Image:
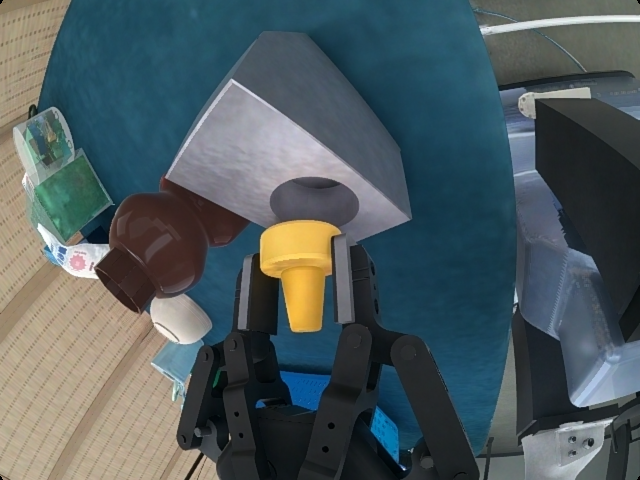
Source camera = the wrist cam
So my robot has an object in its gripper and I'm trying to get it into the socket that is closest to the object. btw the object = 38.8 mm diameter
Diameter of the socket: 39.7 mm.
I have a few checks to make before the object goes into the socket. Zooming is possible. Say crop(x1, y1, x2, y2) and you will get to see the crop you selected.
crop(150, 100, 410, 360)
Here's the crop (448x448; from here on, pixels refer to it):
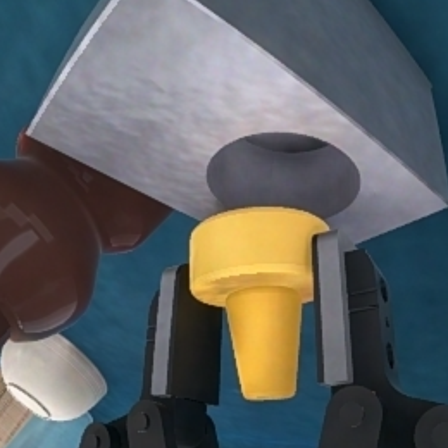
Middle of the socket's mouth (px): (283, 184)
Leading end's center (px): (260, 234)
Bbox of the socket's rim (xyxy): [206, 132, 360, 224]
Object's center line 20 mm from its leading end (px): (263, 304)
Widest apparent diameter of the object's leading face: 138 px
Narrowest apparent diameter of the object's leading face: 52 px
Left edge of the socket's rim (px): (206, 178)
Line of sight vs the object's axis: 68.1°
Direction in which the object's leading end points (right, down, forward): [-0.07, -0.93, 0.35]
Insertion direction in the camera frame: [0.05, -0.87, 0.48]
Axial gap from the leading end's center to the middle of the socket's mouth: 6.0 mm
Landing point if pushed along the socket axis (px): (261, 215)
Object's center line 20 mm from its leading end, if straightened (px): (254, 301)
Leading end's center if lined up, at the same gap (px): (281, 203)
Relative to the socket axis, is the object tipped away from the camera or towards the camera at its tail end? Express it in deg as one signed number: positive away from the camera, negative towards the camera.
7.6
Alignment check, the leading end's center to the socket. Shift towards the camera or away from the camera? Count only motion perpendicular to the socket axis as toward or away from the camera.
Towards
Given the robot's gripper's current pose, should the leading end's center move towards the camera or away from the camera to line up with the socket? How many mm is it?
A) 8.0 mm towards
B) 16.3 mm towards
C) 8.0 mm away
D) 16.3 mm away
B
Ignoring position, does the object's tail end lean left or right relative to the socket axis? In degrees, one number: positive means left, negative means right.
-7.4
